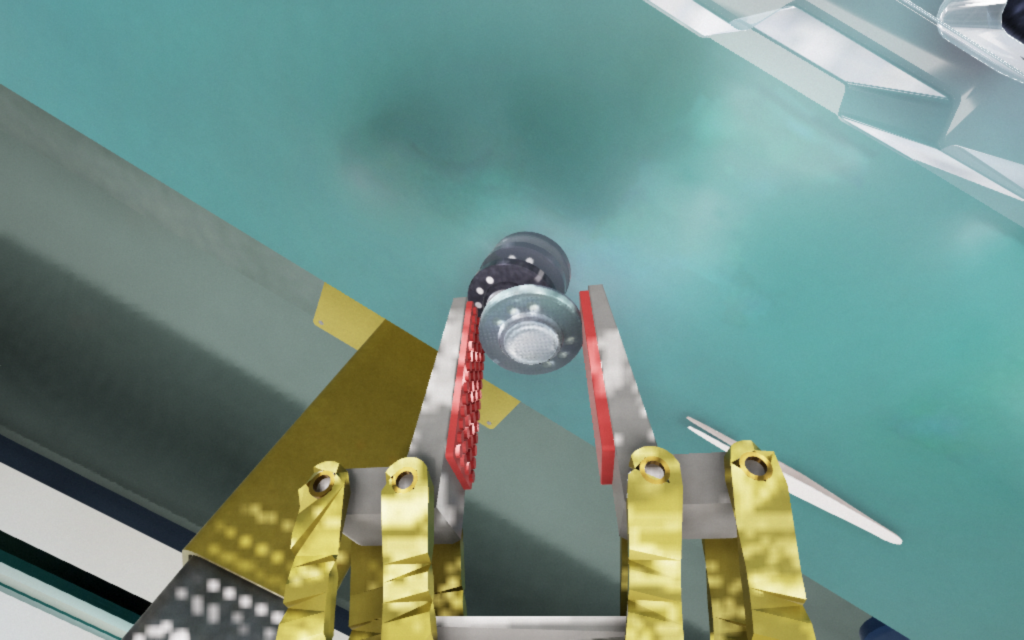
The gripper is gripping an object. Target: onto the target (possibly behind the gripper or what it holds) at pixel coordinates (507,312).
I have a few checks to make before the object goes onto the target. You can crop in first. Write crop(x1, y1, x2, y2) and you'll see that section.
crop(430, 250, 620, 440)
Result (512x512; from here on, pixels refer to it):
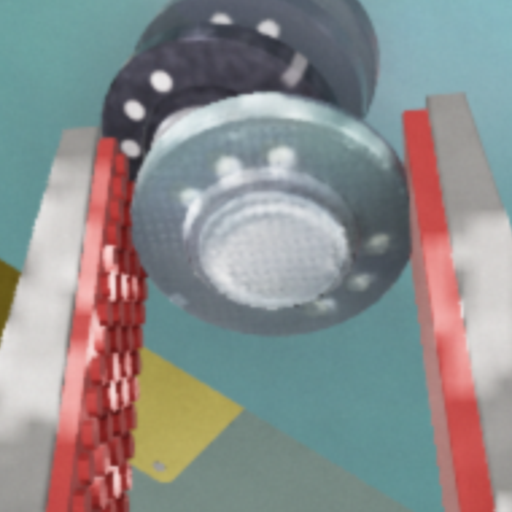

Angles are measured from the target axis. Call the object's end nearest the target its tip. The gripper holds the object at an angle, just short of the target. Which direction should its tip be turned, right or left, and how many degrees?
Right, 11 degrees

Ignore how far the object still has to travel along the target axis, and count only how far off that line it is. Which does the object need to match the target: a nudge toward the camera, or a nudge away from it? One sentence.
It needs a nudge away from the camera.
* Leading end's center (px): (272, 209)
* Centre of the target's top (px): (209, 167)
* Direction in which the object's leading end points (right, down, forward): [0.06, -0.59, 0.80]
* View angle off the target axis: 38°
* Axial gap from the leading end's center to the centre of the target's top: 10 mm
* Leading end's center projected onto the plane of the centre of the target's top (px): (288, 166)
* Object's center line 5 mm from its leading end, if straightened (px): (263, 232)
